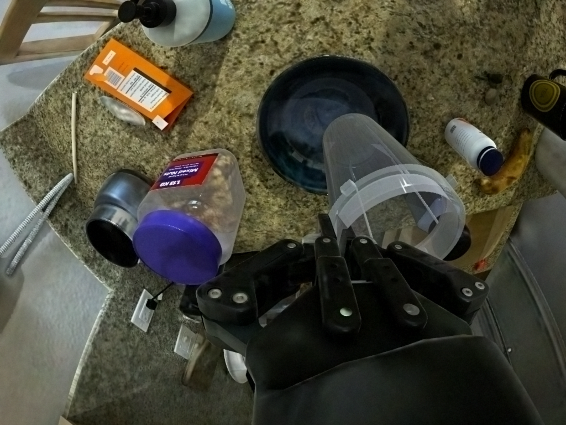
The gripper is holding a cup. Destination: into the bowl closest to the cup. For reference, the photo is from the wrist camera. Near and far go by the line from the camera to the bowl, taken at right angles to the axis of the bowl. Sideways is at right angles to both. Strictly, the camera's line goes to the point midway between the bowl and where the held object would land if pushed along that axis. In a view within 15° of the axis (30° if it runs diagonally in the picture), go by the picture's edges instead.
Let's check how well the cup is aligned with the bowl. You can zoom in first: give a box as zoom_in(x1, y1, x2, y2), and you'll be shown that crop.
zoom_in(240, 0, 520, 280)
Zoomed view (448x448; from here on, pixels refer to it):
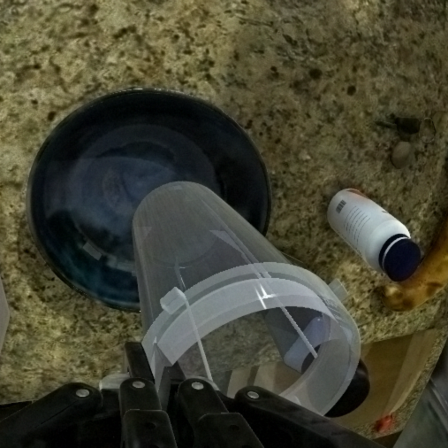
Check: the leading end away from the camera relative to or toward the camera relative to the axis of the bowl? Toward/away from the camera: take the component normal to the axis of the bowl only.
Away
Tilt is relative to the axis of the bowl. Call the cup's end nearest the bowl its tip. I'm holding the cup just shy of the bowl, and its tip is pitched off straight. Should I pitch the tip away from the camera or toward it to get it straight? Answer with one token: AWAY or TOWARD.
AWAY
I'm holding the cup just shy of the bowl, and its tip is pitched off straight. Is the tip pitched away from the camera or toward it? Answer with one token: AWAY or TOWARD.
TOWARD
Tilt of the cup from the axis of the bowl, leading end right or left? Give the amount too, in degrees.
Left, 2°
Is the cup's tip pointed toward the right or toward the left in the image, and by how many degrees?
Toward the left, 2°
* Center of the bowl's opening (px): x=154, y=213
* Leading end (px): x=179, y=226
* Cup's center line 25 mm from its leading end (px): x=188, y=241
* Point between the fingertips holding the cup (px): x=144, y=363
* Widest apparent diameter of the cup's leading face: 95 px
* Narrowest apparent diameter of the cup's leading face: 85 px
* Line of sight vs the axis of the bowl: 23°
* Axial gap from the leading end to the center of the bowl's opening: 3.8 mm
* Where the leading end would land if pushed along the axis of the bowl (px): x=178, y=224
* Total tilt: 3°
